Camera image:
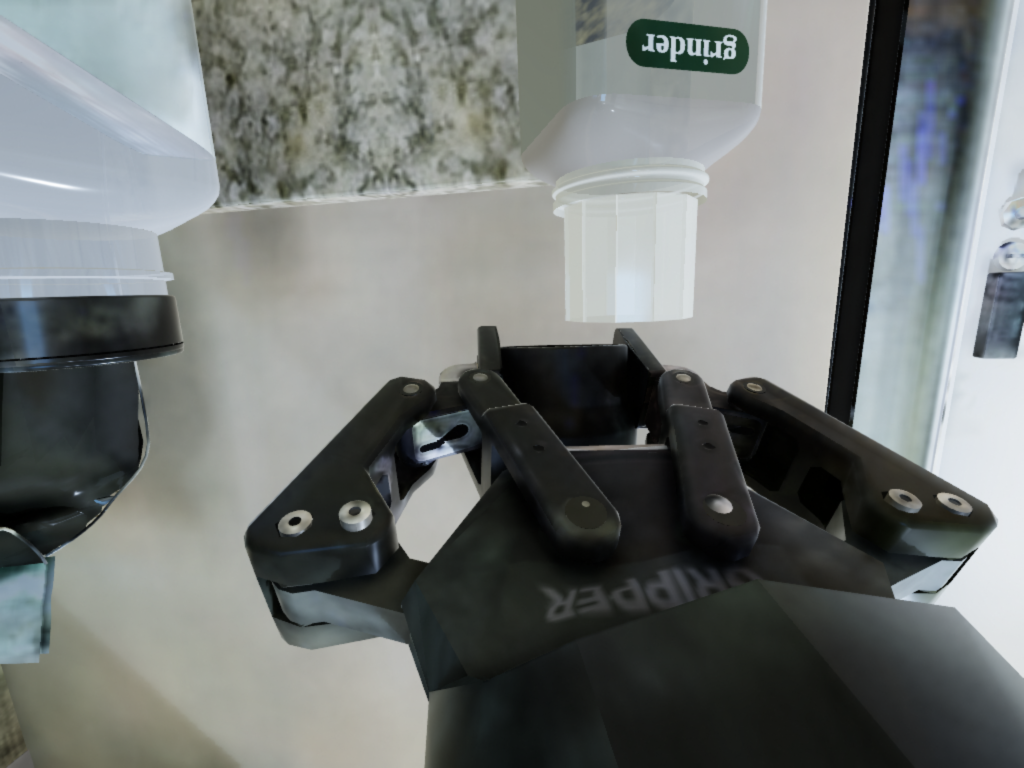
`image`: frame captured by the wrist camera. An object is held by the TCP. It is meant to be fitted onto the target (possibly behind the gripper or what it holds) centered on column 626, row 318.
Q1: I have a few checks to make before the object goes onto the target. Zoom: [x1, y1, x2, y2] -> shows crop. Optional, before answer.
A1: [380, 150, 800, 570]
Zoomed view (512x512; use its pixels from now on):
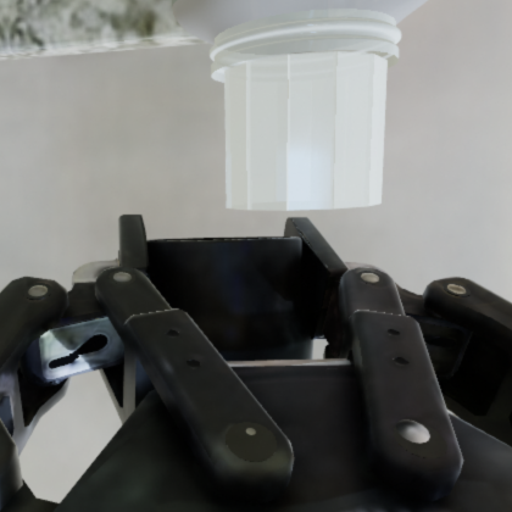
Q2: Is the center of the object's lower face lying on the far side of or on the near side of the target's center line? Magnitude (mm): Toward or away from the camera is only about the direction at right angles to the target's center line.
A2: Unclear from this view: somewhere between 5.0 mm to the near side and 10.0 mm to the far side. A closer look or another angle would help.
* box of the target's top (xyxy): [226, 200, 379, 210]
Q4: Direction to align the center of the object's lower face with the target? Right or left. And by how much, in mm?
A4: 22.8 mm right
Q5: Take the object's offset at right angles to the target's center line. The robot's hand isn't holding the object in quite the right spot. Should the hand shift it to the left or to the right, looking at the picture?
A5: It should shift it to the right.
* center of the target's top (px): x=300, y=205
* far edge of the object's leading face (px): x=223, y=236
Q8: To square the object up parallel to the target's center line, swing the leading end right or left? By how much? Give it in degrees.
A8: 1° right
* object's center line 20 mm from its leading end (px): x=219, y=306
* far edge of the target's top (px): x=295, y=201
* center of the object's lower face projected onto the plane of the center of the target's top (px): x=217, y=206
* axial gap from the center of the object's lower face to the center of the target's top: 9.1 mm
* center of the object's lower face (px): x=218, y=238
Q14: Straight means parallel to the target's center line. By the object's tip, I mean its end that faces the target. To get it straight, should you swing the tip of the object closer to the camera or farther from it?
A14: closer
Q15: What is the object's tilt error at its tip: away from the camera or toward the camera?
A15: The tip is off by 6° away from the camera.
